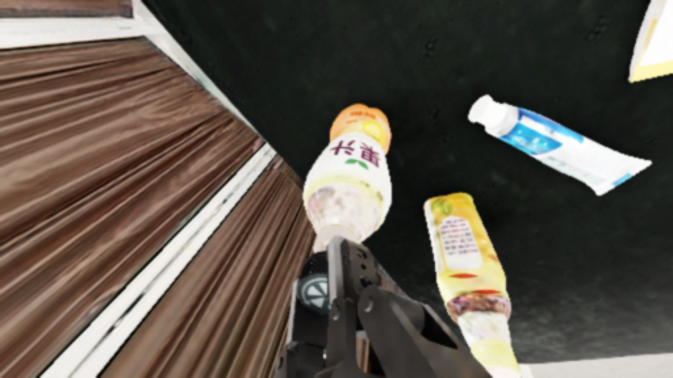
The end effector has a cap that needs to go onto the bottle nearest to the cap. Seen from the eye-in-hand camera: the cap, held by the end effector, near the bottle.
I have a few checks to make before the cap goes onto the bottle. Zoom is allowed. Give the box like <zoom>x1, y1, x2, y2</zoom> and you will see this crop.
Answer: <zoom>250, 180, 390, 320</zoom>
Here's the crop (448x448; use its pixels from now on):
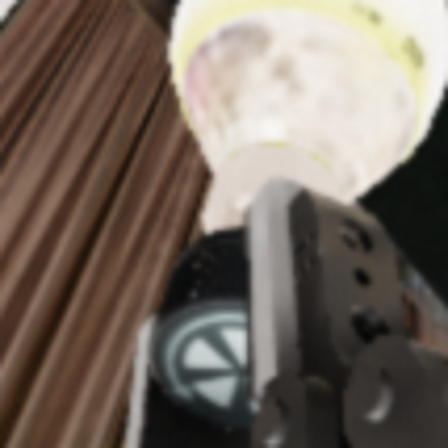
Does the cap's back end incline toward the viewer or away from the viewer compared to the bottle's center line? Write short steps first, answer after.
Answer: If it were straight, the cap would be seen about 55° from end-on
It's seen about 46° from end-on
Its back end leans 55 - 46 = 9° toward the viewer, so its leading end points away from the viewer
Answer: toward
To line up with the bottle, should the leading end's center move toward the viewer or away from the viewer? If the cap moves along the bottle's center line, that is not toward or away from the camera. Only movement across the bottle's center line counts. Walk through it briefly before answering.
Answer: Leading end at x=258, y=295, bottle at x=268, y=239
Gap along the axis ≈ 10.5 mm
Pushed straight on, it lands at x=268, y=248
Its miss has a component of 8.5 px away from the viewer
Scale that way ≈ 3.46 px/mm
Offset = 8.5 / 3.46 = 2.5 mm
Answer: toward
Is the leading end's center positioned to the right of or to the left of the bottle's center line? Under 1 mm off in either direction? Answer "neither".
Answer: neither
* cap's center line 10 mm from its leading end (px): x=248, y=341
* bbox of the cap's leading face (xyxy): [171, 226, 347, 359]
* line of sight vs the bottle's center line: 51°
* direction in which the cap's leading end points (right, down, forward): [0.14, -0.45, 0.88]
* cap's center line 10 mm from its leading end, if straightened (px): x=246, y=346
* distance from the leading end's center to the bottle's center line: 2.5 mm
